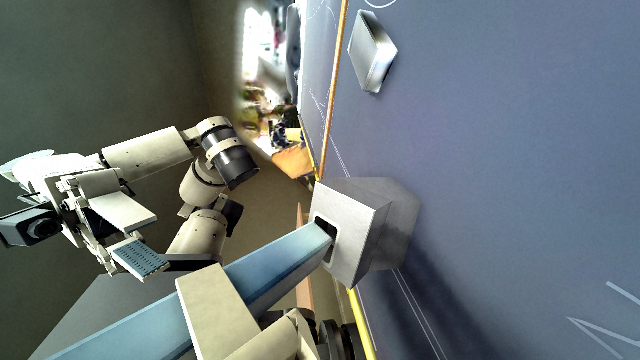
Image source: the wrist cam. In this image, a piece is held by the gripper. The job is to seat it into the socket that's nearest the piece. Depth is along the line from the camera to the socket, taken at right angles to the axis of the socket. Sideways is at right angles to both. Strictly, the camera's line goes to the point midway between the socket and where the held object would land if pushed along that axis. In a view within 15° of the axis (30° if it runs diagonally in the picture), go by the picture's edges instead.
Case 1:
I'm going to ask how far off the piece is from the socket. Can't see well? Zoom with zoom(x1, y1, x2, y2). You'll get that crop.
zoom(110, 100, 370, 360)
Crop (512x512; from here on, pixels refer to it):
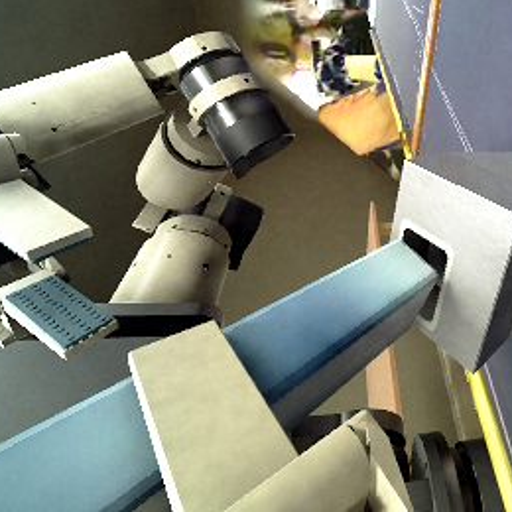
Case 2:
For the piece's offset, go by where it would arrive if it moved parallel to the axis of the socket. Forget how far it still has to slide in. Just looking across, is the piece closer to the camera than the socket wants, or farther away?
farther away
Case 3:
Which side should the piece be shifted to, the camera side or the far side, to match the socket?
The camera side, 6.1 mm.
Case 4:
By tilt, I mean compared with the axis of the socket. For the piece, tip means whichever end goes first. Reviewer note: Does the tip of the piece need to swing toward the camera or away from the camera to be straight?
The tip needs to swing 3.6° toward the camera.
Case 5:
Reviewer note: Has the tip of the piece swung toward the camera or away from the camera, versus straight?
The tip has swung 3.6° away from the camera.
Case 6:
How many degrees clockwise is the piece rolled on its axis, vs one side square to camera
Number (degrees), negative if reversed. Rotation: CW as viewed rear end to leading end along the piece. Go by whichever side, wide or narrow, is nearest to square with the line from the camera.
-20.9
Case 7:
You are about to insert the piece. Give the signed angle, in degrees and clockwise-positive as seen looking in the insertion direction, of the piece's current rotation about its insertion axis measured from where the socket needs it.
+13.0°
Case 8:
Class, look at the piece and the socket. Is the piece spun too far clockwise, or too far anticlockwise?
clockwise
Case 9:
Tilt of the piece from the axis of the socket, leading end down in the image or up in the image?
Up
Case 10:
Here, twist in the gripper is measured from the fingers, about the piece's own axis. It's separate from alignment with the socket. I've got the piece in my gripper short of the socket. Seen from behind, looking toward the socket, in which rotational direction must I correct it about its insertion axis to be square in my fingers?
Counter-clockwise
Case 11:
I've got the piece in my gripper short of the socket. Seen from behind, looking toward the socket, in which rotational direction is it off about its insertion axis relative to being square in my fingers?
Clockwise
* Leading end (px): [405, 282]
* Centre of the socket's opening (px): [418, 274]
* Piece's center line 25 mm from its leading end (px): [372, 305]
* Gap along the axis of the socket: 4.2 mm
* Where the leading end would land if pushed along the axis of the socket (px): [411, 279]
